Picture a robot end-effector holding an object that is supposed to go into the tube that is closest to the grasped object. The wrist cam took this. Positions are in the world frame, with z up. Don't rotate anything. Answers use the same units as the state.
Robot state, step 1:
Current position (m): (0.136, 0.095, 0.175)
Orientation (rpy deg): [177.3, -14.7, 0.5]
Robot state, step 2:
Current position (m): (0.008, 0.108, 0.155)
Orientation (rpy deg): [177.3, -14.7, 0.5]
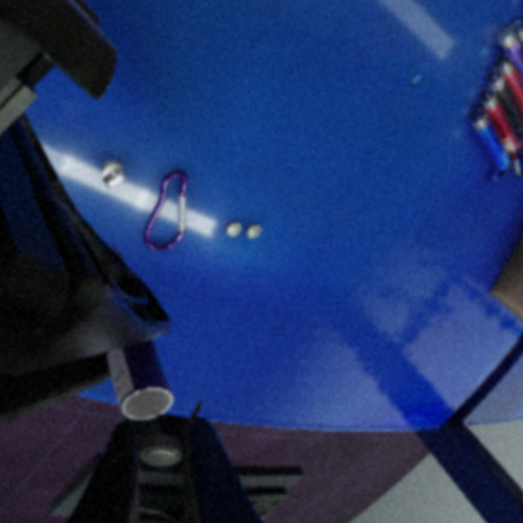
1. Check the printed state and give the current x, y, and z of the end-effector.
(0.008, 0.108, 0.155)
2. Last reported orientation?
[177.3, -14.7, 0.5]
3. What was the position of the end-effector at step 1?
(0.136, 0.095, 0.175)
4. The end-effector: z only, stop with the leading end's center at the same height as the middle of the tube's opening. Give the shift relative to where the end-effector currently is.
(0.000, 0.000, -0.013)
